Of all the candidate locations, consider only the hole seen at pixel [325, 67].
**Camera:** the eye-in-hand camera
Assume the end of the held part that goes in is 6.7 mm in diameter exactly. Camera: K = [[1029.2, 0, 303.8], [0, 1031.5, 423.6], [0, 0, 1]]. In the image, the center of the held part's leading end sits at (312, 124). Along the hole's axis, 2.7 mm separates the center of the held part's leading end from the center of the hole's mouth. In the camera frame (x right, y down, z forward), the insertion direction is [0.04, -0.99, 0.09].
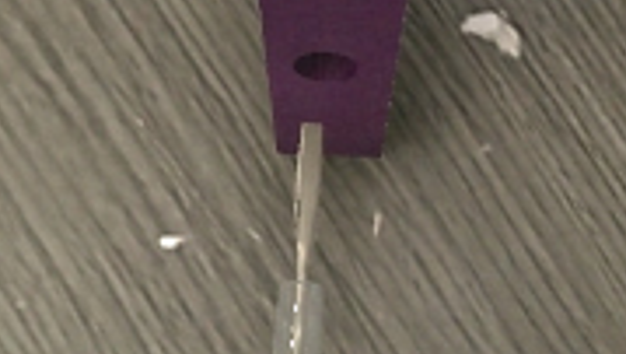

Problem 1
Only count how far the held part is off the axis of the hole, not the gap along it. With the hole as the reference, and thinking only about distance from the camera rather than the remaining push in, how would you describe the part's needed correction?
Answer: Closer to the camera
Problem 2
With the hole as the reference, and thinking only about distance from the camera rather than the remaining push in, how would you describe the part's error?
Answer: Further from the camera than the target
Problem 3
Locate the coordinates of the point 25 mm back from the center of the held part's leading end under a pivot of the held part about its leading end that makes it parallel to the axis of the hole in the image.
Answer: (305, 298)
